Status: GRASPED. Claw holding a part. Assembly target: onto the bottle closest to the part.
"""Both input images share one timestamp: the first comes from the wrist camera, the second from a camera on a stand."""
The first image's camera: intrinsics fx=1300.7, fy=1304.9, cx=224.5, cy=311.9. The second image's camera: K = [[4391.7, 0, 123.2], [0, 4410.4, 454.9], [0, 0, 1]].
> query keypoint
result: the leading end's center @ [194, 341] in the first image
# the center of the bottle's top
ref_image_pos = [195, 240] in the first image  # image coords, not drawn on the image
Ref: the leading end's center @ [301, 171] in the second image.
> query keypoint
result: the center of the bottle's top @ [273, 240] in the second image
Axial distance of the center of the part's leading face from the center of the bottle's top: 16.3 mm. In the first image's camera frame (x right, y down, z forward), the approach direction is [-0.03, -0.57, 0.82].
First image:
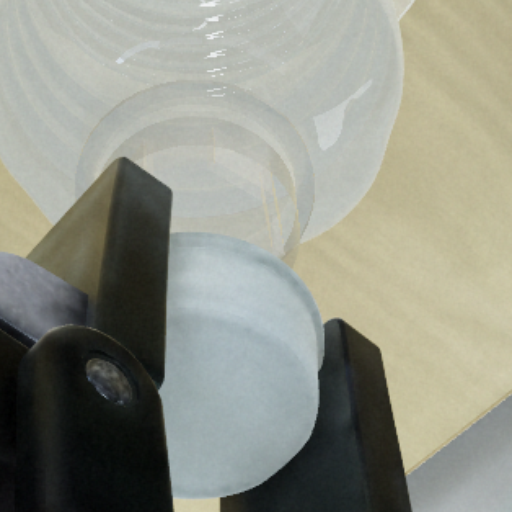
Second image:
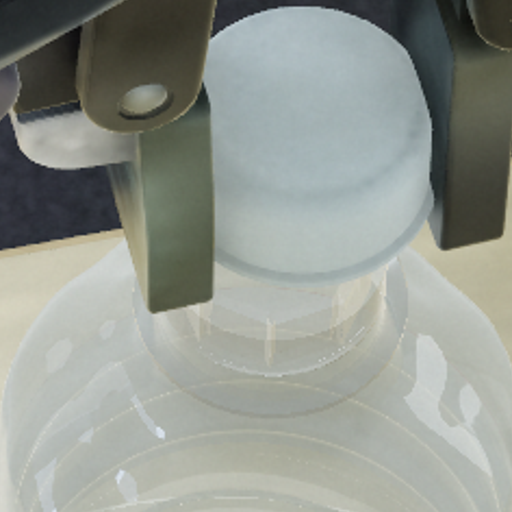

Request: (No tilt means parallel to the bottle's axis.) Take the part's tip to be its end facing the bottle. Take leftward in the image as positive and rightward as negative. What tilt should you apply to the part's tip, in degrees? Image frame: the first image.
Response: 2°
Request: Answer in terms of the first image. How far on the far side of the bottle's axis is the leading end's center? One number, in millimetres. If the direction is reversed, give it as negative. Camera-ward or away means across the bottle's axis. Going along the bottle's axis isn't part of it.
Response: 3.1
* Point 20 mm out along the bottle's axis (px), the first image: [197, 338]
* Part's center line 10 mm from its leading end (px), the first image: [191, 398]
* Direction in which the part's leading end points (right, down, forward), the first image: [0.01, -0.58, 0.82]
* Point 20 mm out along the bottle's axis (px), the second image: [279, 134]
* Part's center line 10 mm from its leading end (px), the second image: [303, 119]
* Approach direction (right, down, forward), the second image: [0.00, 0.51, 0.86]
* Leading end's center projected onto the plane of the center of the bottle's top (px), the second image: [295, 256]
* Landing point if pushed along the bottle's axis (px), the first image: [193, 262]
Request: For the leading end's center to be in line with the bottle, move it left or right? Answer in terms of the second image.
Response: Left
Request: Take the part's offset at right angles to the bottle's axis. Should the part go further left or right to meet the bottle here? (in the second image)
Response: left
